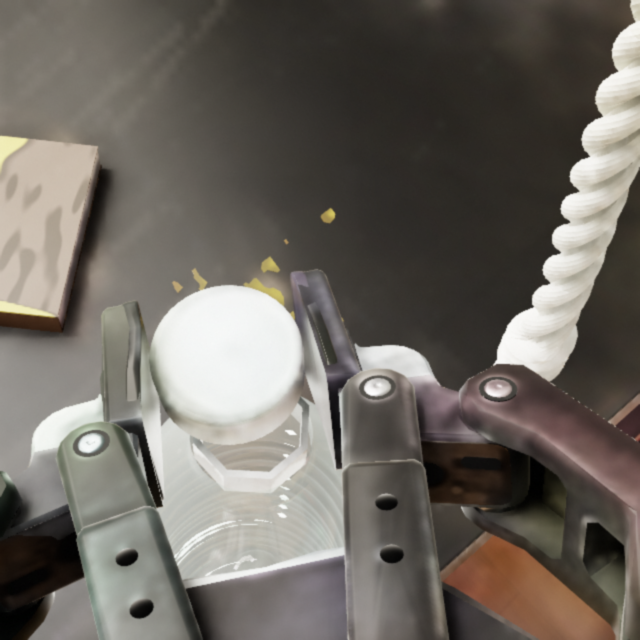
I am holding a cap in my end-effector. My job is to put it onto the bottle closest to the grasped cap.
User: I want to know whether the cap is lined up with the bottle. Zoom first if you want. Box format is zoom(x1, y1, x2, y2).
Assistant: zoom(50, 190, 400, 540)
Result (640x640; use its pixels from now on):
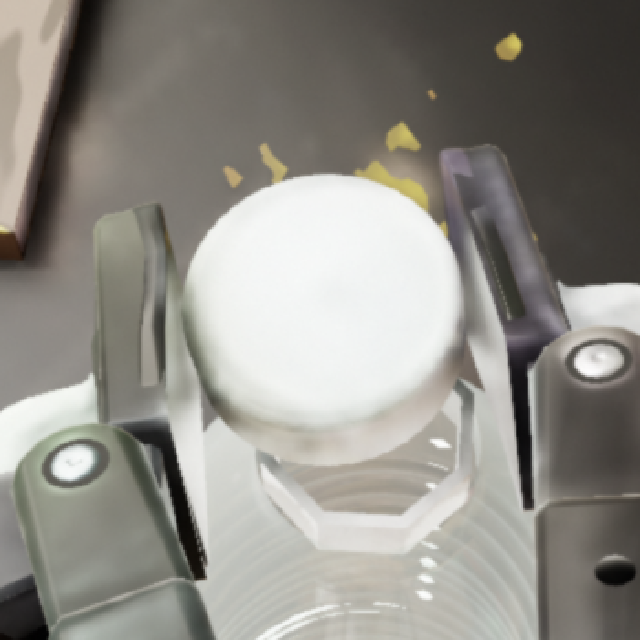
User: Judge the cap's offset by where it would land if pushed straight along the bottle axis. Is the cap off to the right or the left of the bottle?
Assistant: It's off to the left.
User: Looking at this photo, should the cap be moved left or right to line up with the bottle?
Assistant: It should be moved right.
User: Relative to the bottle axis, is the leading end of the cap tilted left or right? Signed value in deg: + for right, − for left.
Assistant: 5
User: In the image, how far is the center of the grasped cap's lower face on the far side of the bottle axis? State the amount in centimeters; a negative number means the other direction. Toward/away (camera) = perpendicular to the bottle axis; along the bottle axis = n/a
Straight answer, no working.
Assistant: 0.9
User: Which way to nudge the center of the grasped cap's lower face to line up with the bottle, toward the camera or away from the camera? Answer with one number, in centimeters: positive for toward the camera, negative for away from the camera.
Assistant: 0.9
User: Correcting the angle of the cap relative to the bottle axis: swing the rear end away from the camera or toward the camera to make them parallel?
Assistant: away
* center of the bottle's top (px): (368, 426)
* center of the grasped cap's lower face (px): (331, 339)
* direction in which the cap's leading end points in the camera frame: [0.01, 0.44, 0.90]
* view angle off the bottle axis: 24°
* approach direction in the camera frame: [-0.07, 0.49, 0.87]
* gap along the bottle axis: 0.3 cm
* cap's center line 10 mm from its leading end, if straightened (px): (330, 296)
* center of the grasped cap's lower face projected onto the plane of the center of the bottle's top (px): (331, 351)
